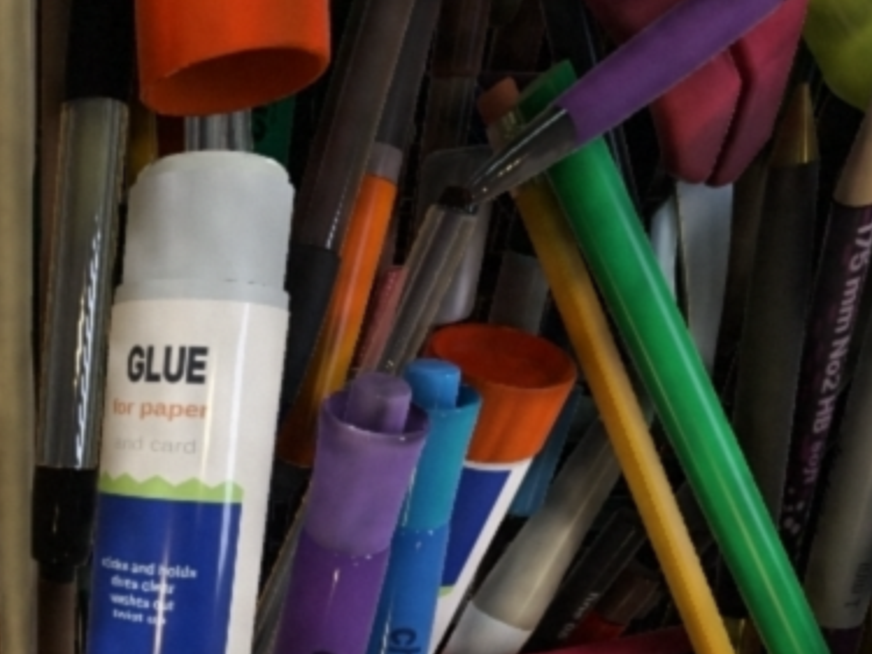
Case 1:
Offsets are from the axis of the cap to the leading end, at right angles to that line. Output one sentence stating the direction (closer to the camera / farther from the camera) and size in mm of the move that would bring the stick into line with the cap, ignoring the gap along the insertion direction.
Move it 3 mm farther from the camera.

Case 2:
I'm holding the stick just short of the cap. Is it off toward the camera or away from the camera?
It's off toward the camera.

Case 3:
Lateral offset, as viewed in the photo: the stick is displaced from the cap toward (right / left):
Left

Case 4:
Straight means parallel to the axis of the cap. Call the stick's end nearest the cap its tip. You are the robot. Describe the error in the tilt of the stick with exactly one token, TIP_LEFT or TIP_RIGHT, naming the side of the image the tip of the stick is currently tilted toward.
TIP_RIGHT

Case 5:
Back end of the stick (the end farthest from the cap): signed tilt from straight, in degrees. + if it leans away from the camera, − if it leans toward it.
-2.9°
